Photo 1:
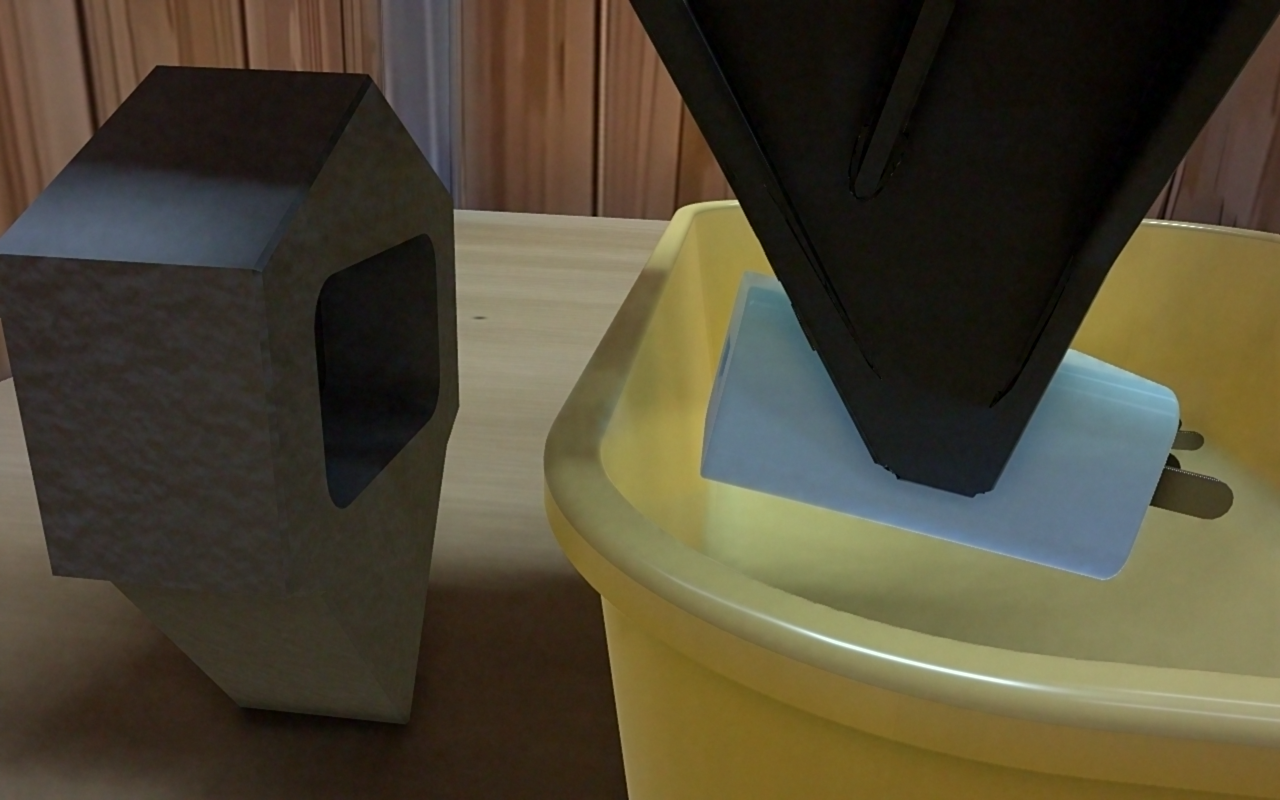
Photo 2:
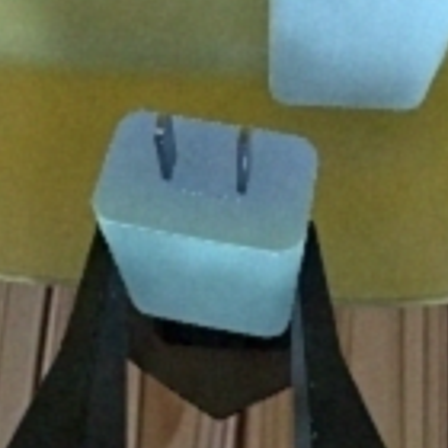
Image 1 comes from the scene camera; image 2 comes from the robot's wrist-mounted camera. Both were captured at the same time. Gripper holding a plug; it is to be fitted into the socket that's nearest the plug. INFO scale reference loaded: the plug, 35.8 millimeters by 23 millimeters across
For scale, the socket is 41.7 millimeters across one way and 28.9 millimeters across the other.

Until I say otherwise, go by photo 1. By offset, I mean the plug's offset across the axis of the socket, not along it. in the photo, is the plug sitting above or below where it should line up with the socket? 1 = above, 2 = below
1

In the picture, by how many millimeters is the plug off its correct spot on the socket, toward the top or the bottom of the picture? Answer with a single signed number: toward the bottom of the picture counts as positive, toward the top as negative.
-2.3 mm

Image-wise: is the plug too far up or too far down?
Too far up

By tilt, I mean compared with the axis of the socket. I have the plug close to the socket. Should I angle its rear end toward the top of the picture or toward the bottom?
Top

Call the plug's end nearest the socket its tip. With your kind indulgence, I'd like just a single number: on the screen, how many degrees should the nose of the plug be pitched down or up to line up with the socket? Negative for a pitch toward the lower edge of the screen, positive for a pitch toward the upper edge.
-10°

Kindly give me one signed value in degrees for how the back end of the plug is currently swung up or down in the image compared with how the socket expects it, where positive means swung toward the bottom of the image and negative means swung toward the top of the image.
+10°

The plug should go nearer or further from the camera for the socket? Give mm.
Further, 0.9 mm.

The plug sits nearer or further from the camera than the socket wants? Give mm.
Nearer, 0.9 mm.

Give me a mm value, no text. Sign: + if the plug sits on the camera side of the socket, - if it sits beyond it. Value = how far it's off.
0.9

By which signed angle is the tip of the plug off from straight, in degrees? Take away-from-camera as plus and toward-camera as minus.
-2°

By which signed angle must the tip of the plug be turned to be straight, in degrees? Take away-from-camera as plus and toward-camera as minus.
+2°
